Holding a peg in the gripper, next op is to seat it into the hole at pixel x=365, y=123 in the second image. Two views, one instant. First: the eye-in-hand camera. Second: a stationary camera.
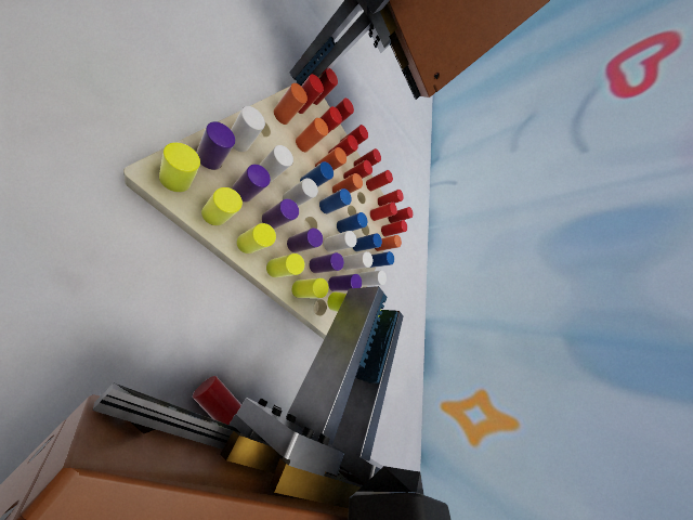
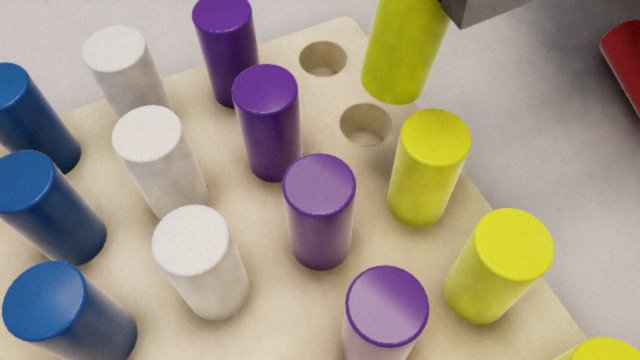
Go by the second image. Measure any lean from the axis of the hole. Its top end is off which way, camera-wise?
Away from the camera.

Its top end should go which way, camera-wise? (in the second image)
Toward the camera.

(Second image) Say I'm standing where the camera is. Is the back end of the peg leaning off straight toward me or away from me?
Away

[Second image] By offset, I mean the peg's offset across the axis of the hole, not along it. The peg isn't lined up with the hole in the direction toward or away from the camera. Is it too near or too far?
Too near

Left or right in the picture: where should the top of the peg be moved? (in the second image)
Left

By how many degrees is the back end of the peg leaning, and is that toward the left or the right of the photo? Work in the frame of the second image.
6.1°, toward the right.

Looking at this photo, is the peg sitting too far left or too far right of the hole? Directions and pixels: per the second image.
It's sitting too far right.
